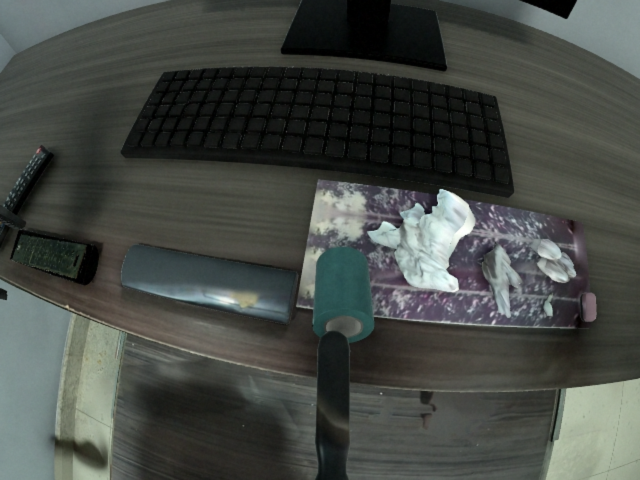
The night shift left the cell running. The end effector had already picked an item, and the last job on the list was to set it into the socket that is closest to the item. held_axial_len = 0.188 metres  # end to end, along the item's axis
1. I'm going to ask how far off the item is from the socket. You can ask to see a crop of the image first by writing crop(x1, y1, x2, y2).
crop(240, 270, 430, 460)
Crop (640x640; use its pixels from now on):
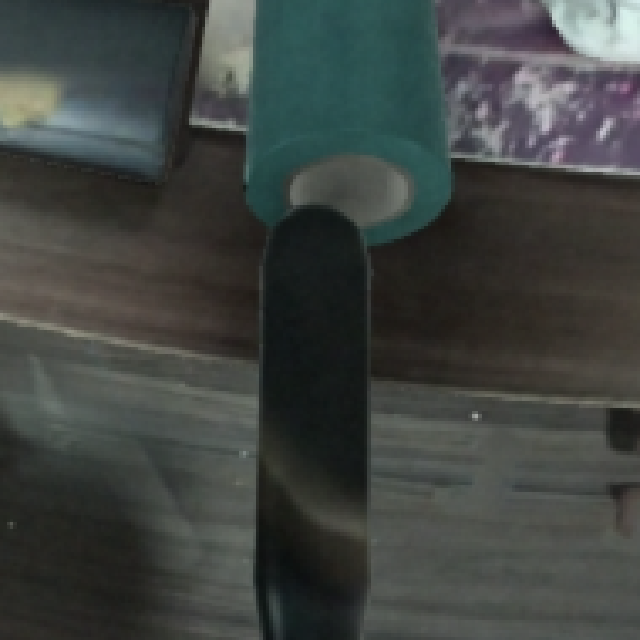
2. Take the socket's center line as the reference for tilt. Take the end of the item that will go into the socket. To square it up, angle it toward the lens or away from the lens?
Away from the lens
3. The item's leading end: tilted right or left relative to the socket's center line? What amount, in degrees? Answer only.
0°
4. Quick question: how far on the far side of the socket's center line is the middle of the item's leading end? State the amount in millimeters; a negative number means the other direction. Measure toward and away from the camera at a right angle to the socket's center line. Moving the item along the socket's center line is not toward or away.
-1
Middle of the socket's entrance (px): (348, 193)
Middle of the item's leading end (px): (316, 207)
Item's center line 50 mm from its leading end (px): (313, 496)
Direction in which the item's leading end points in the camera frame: [0.02, -0.82, 0.58]
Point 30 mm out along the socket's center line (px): (350, 346)
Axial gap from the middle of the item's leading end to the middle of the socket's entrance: 3 mm
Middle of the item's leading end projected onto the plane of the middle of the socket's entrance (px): (316, 192)
